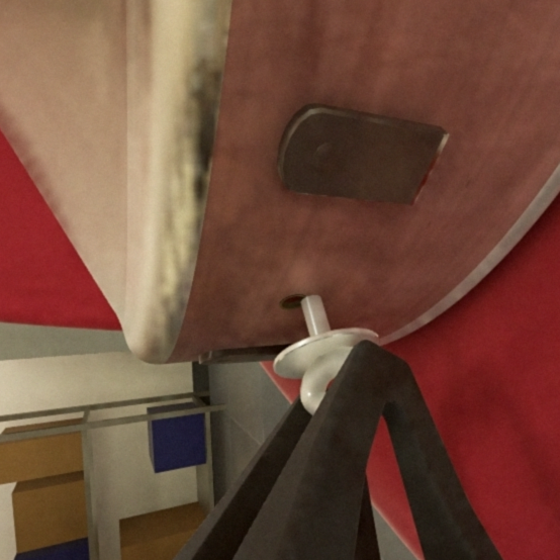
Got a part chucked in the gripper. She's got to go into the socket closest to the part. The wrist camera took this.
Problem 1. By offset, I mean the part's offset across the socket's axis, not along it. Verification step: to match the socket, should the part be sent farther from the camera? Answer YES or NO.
YES
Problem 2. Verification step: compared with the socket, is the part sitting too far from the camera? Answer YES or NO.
NO
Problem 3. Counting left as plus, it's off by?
-5 mm
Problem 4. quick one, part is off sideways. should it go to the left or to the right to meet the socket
to the left
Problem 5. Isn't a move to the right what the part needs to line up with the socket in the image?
No
